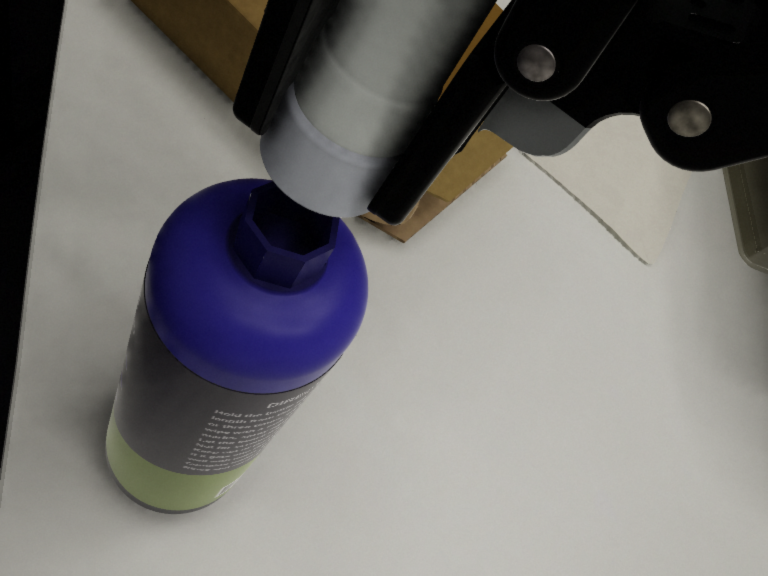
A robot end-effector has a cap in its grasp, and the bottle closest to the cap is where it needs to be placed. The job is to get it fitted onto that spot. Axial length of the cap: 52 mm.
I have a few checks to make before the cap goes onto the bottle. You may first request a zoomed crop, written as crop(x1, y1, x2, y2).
crop(110, 0, 540, 430)
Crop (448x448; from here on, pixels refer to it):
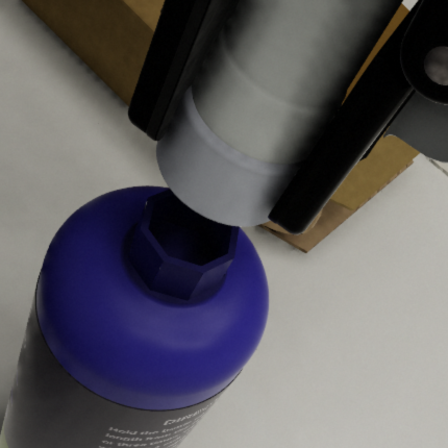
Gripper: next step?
Tilt the cap's top 5° closer to the camera, pivoting on its lower end. Shift the cap 3 mm closer to the camera. Then guide it straight on.
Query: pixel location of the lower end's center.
(223, 171)
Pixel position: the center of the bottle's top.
(191, 227)
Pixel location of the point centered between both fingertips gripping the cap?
(239, 148)
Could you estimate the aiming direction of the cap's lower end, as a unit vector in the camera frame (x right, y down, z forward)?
[-0.43, 0.53, 0.73]
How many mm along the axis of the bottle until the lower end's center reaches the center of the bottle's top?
15 mm
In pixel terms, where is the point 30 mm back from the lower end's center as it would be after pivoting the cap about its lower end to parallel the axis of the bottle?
(287, 46)
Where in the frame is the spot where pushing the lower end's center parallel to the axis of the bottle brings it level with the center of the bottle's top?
(199, 217)
